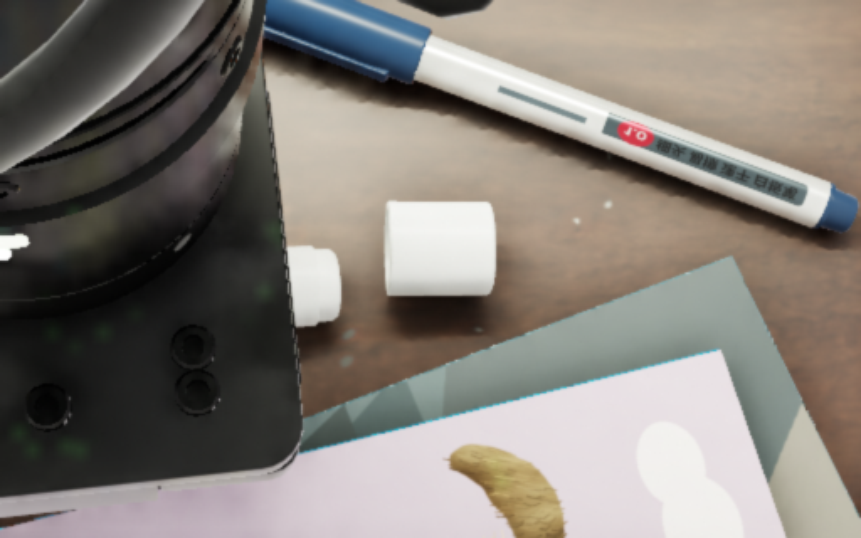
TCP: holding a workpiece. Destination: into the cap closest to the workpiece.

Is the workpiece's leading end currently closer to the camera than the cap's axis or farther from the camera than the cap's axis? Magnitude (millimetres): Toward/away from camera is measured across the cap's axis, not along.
Unclear from this view: probably between 9.0 mm closer and 15.0 mm farther. A closer look or another angle would help.
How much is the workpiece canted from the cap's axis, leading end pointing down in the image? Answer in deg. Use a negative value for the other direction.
-3
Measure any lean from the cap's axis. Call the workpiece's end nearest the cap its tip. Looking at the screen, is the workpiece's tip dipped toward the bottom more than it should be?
No
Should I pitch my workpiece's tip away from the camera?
No.
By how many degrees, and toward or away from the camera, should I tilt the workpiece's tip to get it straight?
10 degrees, toward the camera.
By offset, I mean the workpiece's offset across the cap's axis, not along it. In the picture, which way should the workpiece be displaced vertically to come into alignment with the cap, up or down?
Up
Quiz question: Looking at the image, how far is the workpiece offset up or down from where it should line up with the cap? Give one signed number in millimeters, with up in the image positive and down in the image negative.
-7.4 mm
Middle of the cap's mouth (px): (387, 248)
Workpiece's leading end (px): (334, 284)
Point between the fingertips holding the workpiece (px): (80, 307)
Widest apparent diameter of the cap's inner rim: 82 px
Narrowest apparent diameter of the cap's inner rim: 5 px
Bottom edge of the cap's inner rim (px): (387, 289)
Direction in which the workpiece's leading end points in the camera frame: [0.97, -0.05, 0.25]
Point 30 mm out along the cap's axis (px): (240, 249)
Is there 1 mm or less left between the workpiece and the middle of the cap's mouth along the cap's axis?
No
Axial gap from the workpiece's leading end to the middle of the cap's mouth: 10.9 mm
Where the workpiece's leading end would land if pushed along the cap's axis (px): (387, 284)
